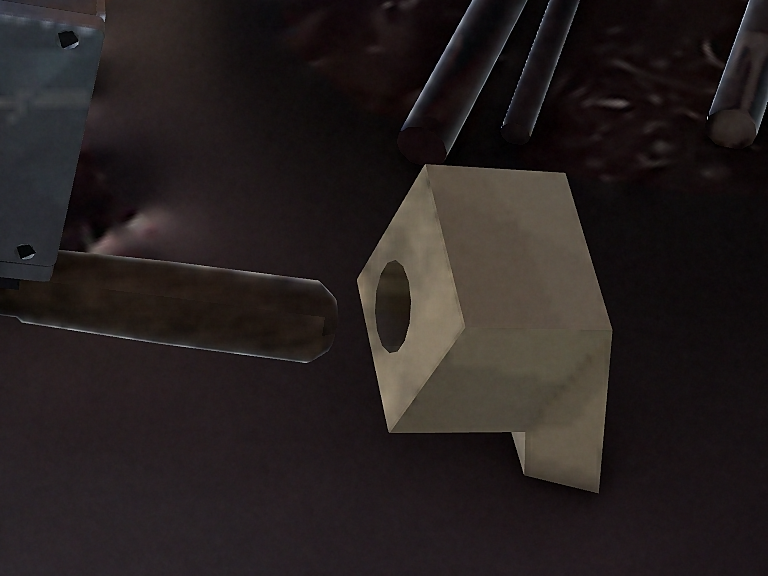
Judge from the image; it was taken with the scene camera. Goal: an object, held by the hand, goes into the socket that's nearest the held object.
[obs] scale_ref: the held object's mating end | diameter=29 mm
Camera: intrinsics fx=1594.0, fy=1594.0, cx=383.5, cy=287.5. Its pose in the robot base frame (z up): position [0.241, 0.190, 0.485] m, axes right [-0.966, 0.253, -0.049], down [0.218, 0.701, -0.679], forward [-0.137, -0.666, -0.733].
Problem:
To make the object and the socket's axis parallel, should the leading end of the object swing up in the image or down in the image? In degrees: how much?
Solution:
6 deg up

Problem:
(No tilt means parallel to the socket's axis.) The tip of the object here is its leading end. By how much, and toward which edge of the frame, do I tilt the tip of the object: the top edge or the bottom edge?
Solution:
6° toward the top edge

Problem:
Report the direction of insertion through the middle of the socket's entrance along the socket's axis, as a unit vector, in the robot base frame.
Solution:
[-0.94, 0.00, -0.34]

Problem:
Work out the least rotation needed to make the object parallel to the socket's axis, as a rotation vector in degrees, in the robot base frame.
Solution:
[-2, 2, 6]

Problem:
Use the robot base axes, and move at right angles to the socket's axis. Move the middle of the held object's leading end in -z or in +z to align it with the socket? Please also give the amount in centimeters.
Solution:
1.14 cm +z

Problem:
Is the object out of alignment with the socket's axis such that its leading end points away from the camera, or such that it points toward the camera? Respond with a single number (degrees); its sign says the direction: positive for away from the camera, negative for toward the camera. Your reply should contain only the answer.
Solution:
-3

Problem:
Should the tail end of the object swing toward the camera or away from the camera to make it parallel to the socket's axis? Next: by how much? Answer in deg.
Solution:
3 deg toward

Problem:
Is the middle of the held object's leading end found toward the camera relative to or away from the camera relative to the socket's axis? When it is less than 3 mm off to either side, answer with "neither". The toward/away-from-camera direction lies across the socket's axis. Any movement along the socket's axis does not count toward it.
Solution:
away

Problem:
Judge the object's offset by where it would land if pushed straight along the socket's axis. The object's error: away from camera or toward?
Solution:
Away from the camera.

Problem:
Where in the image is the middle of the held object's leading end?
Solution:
(328, 323)

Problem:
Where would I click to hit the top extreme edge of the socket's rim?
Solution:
(393, 259)

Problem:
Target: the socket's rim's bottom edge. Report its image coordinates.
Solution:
(391, 353)

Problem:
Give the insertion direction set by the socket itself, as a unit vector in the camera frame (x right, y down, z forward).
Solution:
[0.92, 0.03, 0.38]

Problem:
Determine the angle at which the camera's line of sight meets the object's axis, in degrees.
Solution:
73

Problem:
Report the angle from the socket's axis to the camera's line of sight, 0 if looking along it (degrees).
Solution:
67

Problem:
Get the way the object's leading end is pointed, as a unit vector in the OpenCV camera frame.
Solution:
[0.94, 0.13, 0.32]

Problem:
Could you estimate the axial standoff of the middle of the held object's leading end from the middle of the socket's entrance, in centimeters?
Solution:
1.95

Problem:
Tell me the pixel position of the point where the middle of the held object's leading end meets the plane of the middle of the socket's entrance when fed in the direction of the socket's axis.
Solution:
(380, 324)

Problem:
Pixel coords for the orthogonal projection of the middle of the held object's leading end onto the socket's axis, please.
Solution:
(340, 305)
